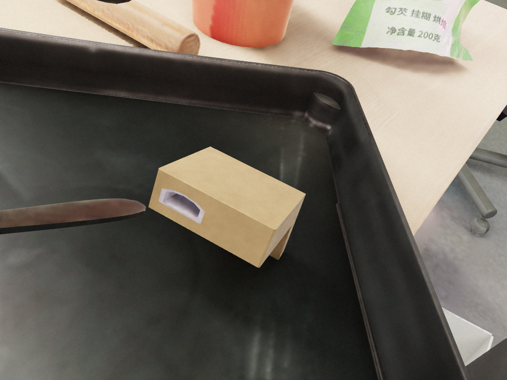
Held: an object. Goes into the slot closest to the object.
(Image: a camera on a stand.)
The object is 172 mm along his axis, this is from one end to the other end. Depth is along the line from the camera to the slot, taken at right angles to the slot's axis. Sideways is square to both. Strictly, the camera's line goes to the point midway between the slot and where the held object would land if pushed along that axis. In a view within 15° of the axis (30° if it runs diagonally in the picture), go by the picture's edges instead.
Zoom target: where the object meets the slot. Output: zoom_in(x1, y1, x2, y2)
zoom_in(20, 110, 220, 310)
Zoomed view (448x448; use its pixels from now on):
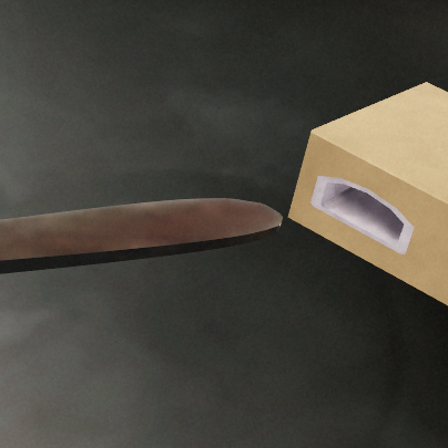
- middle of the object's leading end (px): (268, 213)
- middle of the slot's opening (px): (362, 210)
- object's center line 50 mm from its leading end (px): (12, 238)
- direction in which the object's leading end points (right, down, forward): [0.24, -0.02, 0.97]
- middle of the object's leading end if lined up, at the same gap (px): (326, 231)
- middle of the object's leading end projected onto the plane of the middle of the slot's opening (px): (307, 192)
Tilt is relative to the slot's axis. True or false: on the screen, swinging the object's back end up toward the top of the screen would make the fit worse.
True
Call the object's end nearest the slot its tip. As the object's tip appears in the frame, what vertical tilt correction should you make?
Tip tilted up
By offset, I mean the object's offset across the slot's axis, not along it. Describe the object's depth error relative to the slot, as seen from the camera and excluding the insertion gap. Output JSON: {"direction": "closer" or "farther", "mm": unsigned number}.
{"direction": "farther", "mm": 7.9}
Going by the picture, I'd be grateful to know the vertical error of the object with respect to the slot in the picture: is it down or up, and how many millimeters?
Up, 6.8 mm
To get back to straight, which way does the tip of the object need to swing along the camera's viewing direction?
Toward the camera
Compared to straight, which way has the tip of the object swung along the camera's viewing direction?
Away from the camera
